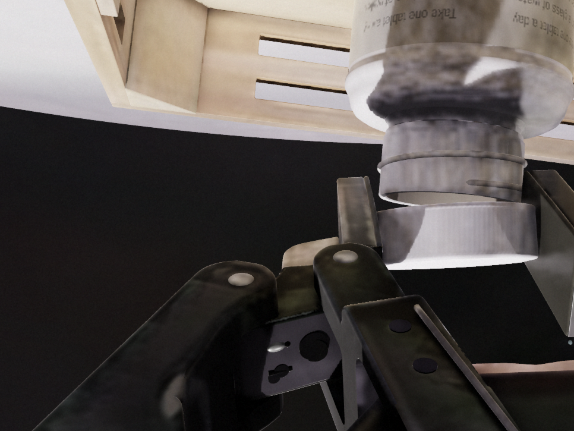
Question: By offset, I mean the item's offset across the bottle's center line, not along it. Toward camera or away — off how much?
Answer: 12.9 mm toward the camera.
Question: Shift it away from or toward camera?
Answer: Away
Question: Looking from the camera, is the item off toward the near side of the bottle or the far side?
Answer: Near side
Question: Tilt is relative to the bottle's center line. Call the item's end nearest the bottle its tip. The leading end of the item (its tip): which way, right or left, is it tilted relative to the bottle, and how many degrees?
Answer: Left, 8°
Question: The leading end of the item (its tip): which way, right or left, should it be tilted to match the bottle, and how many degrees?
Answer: Right, 8°
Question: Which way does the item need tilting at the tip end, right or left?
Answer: Right
